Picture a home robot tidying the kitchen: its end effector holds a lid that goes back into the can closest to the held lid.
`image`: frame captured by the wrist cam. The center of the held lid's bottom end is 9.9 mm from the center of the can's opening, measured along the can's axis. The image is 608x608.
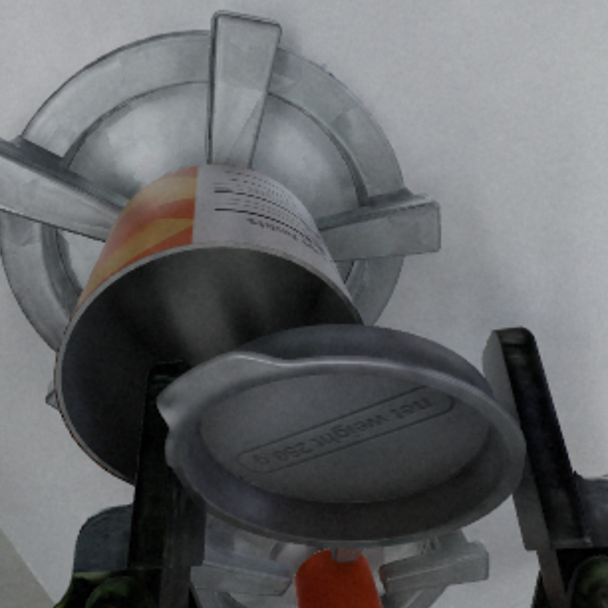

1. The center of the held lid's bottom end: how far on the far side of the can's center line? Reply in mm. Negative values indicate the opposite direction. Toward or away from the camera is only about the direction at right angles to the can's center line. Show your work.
Leading end at (340, 427), can at (220, 383)
Gap along the axis ≈ 9.9 mm
Pushed straight in, it lands at (330, 394)
Its miss has a component of 32.4 px farther from the camera
Scale that way ≈ 3.78 px/mm
Offset = 32.4 / 3.78 = 8.6 mm
Answer: 8.6
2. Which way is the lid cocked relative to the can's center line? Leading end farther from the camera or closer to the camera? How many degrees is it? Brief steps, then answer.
If it were straight, the lid would be seen about 45° from end-on
It's seen about 58° from end-on
Its tail end leans 58 - 45 = 13° farther from the camera, so its leading end points closer to the camera
Answer: 13 degrees closer
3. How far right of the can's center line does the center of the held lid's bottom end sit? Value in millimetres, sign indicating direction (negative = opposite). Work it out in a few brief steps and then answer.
Leading end at (340, 427), can at (220, 383)
Gap along the axis ≈ 9.9 mm
Pushed straight in, it lands at (330, 394)
Its miss has a component of 106.8 px right
Scale that way ≈ 4.73 px/mm
Offset = 106.8 / 4.73 = 22.6 mm
Answer: 22.6
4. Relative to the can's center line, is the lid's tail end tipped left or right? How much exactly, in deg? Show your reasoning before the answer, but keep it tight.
Leading end at (340, 427)
10 mm back along its center line: (341, 475)
If it were straight, that would be at (352, 466)
The difference has a component of 11.7 px left
At about 5.41 px/mm, that's 11.7 / 5.41 = 2.2 mm
Its tail end leans asin(2.2 / 10) = 13° that way, so its leading end points right
Answer: 13 degrees left
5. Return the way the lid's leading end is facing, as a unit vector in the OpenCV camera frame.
[0.05, -0.62, 0.78]
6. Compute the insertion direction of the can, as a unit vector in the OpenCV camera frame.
[-0.14, -0.39, 0.91]
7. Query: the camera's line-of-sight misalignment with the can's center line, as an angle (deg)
38
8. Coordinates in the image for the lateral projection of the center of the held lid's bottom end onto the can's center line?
(220, 417)
